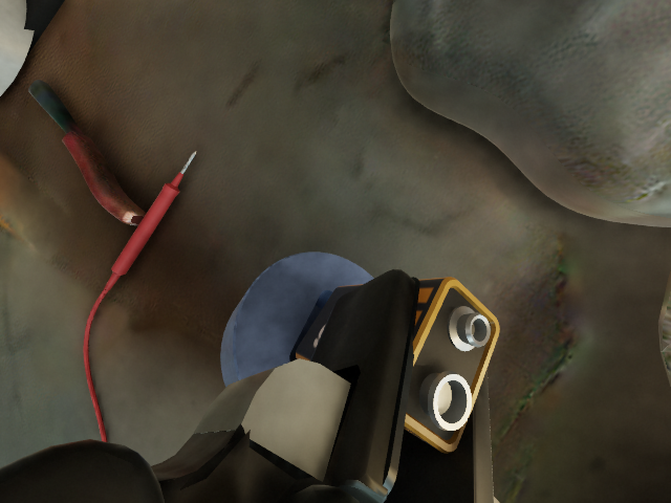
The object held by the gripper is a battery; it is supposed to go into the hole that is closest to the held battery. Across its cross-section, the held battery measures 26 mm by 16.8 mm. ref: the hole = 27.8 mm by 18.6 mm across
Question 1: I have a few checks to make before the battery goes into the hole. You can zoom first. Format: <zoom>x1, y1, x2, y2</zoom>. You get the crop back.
<zoom>230, 100, 540, 410</zoom>
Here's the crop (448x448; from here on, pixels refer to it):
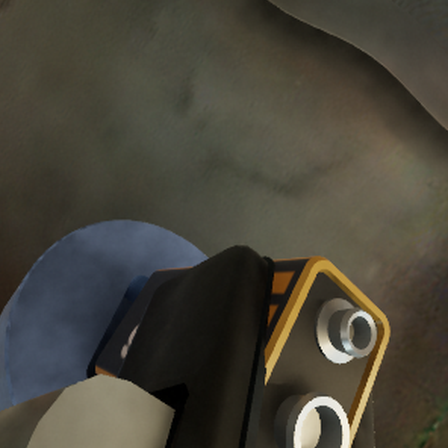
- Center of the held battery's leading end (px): [154, 337]
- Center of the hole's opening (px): [145, 341]
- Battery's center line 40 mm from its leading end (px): [291, 369]
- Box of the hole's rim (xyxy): [80, 269, 198, 424]
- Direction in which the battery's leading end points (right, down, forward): [-0.44, 0.14, 0.89]
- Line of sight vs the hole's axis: 27°
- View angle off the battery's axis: 27°
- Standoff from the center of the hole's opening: 5.2 mm
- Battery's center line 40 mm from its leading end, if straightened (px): [285, 283]
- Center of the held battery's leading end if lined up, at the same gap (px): [156, 337]
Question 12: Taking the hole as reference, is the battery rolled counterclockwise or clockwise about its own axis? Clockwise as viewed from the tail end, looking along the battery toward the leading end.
Clockwise
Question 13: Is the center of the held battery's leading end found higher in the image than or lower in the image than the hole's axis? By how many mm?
Higher, 0.3 mm
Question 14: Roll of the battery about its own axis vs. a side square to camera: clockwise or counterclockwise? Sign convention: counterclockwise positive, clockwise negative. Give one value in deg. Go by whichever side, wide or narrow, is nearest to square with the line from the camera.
-21
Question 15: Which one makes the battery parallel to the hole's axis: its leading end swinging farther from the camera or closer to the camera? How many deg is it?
Closer, 6°
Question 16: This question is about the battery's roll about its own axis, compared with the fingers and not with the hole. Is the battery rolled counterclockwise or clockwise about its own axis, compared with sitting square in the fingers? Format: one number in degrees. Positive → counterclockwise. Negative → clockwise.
2
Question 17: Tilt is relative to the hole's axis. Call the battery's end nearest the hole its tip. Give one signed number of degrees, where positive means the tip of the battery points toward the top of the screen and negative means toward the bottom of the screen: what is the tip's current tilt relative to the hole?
15
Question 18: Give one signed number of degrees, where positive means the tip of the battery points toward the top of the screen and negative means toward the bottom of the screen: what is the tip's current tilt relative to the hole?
15
